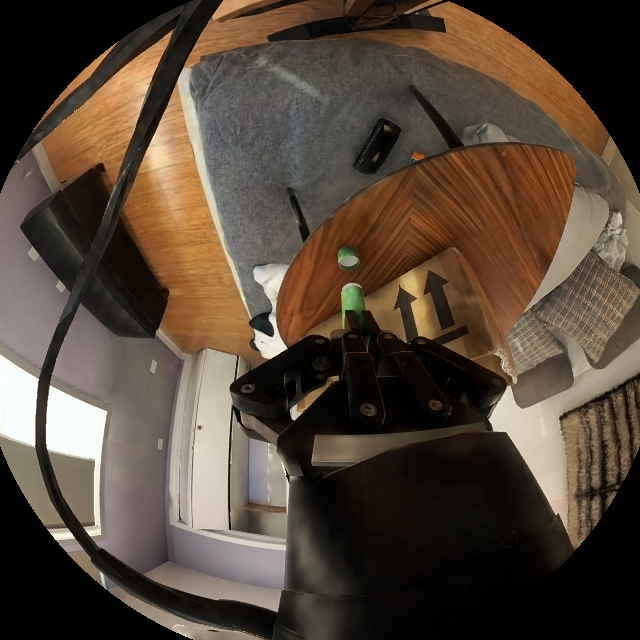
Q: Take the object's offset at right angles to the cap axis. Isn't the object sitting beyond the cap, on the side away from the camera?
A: Yes
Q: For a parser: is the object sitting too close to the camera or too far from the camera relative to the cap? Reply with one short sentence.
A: It is too far from the camera.
